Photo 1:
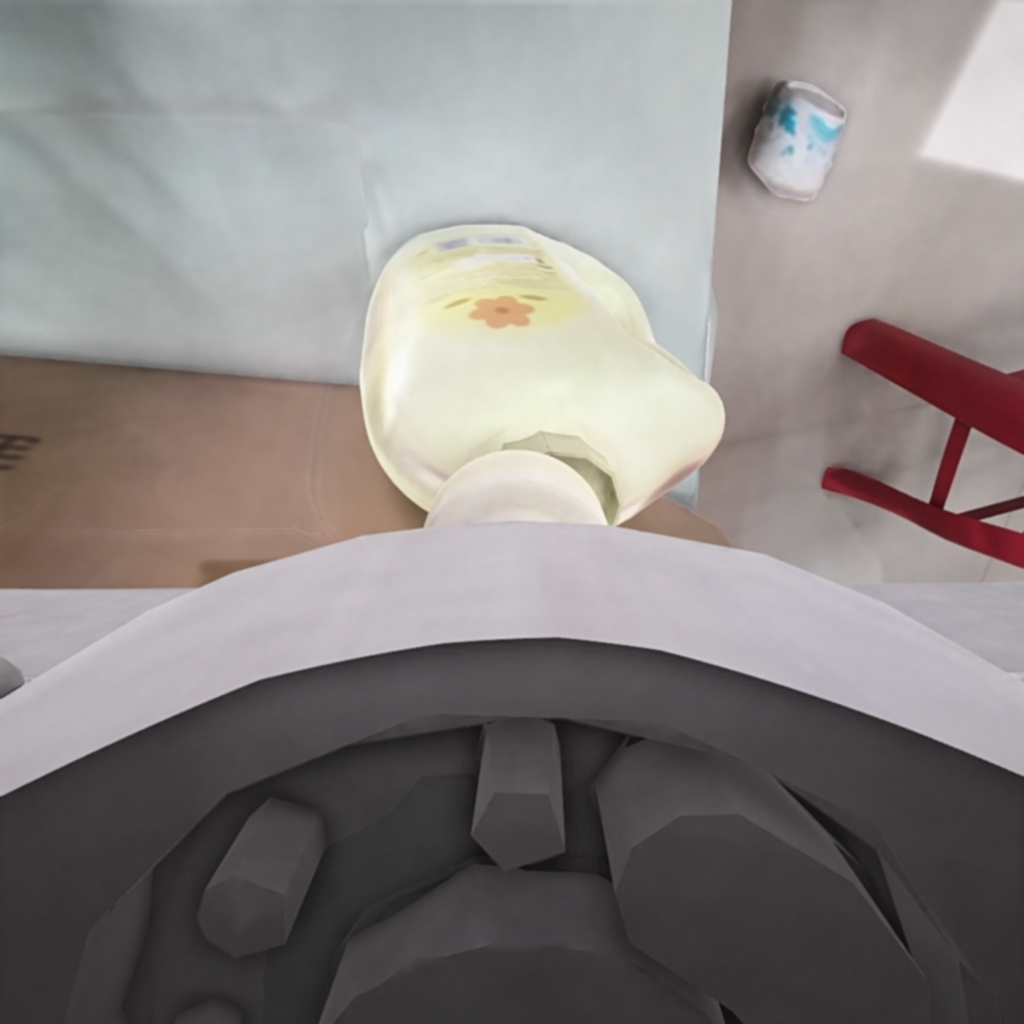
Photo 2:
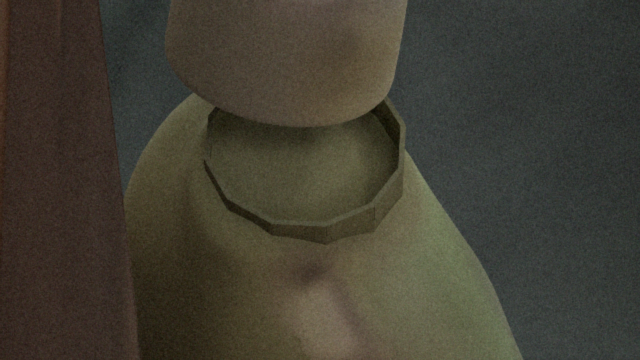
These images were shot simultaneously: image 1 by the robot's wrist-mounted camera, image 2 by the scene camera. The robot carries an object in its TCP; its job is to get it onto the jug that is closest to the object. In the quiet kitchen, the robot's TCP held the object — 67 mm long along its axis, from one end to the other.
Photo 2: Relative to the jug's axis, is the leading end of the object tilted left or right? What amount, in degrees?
9.8° left
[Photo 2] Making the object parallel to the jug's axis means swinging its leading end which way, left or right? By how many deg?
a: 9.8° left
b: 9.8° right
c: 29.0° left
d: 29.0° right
b
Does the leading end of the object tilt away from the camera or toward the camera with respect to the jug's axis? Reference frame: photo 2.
toward
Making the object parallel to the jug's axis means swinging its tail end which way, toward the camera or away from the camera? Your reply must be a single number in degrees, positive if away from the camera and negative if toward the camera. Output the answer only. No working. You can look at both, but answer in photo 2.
-19.7
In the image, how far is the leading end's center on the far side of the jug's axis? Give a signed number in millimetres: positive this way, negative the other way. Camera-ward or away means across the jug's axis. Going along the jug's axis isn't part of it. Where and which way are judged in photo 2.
14.3
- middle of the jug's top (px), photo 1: (551, 515)
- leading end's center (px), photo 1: (515, 536)
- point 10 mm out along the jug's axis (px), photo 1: (558, 532)
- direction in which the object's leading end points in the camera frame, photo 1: [0.01, -0.27, 0.96]
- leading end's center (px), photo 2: (278, 61)
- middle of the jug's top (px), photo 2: (305, 141)
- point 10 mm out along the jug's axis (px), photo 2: (305, 118)
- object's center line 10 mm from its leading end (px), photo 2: (285, 27)
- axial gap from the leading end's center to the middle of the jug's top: 14.5 mm
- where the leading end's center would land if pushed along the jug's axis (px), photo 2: (279, 95)
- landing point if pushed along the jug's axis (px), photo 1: (508, 511)
